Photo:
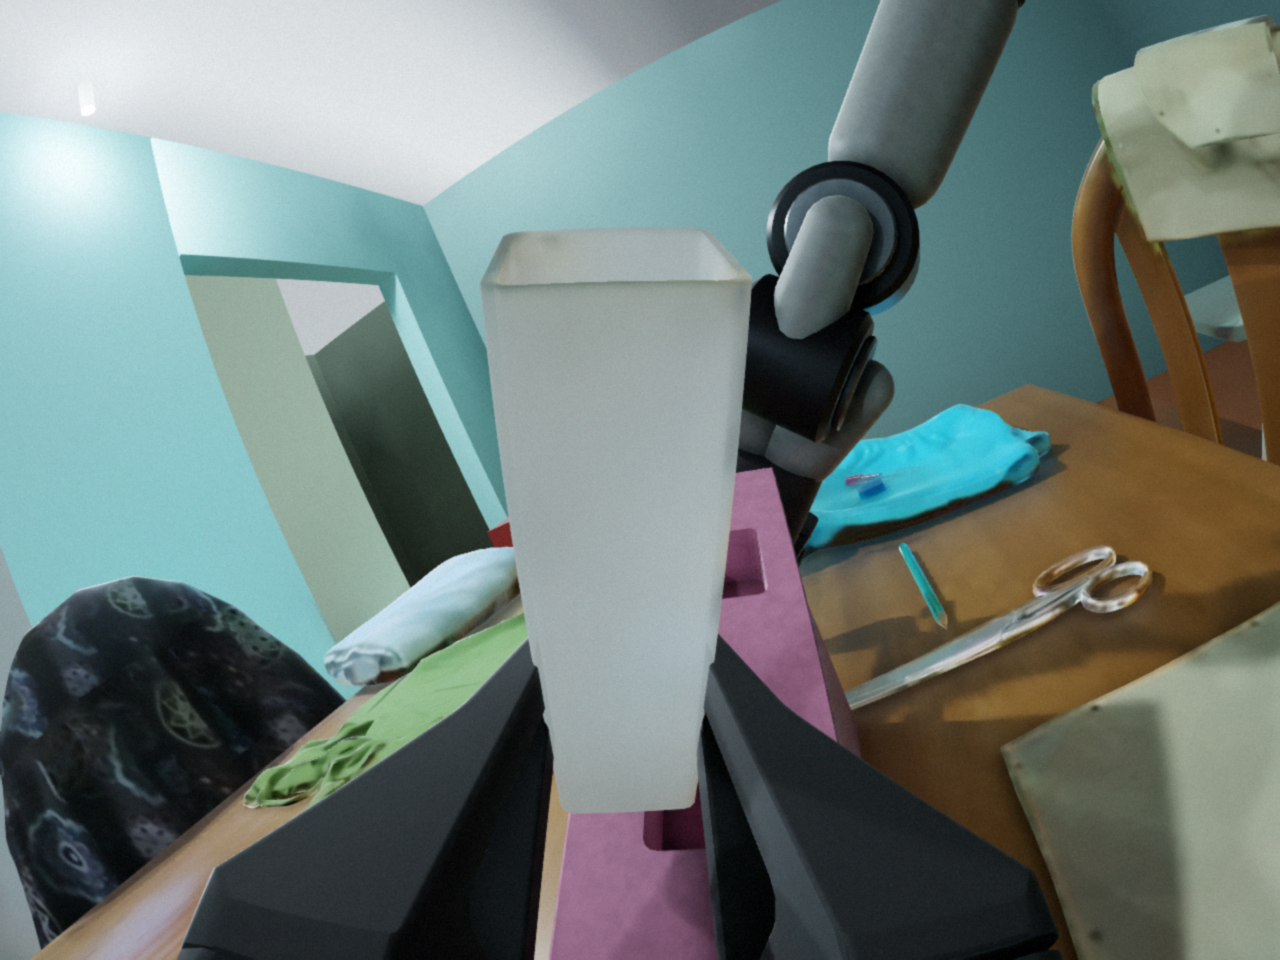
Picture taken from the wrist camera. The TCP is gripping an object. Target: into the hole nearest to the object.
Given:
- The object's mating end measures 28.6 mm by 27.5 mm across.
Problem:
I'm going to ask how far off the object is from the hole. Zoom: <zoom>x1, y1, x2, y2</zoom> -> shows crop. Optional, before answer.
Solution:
<zoom>290, 260, 900, 870</zoom>
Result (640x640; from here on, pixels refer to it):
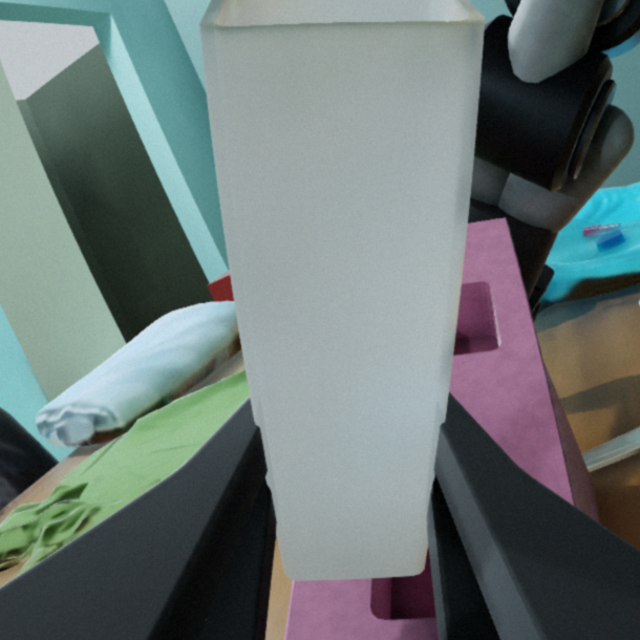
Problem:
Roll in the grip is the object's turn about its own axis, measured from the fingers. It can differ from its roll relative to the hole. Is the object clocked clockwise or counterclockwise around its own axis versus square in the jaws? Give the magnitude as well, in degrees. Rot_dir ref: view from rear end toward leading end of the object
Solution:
4.2° counterclockwise
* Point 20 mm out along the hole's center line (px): (439, 488)
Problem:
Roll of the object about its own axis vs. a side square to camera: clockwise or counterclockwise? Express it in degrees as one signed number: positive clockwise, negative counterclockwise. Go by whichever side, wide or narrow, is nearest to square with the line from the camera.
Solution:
-2.3
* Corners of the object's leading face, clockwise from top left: (282, 471), (408, 463), (426, 575), (284, 585)
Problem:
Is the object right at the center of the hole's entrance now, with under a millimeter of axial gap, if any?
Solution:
No
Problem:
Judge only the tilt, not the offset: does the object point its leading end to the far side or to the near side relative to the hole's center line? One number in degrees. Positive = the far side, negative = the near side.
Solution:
6.8
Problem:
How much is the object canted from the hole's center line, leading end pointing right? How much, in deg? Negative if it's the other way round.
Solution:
-10.4
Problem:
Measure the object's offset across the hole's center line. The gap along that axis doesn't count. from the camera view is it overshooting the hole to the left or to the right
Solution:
to the left
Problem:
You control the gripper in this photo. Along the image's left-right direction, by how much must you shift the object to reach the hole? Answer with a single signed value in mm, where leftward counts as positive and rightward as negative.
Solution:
-18.4 mm
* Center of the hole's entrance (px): (452, 546)
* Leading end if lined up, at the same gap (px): (447, 524)
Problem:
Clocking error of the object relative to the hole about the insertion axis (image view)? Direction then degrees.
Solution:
CCW 7.1 deg
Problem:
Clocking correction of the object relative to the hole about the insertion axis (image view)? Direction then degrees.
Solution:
CW 7.1 deg
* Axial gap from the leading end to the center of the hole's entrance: 8.2 mm
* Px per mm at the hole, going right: 4.9
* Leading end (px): (350, 521)
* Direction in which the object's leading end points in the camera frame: [0.00, 0.83, 0.56]
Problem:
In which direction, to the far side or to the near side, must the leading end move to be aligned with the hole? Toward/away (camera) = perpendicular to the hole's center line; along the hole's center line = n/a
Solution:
Near side
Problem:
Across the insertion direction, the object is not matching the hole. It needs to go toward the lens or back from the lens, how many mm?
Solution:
Toward the lens, 7.7 mm.
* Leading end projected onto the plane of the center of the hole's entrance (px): (358, 543)
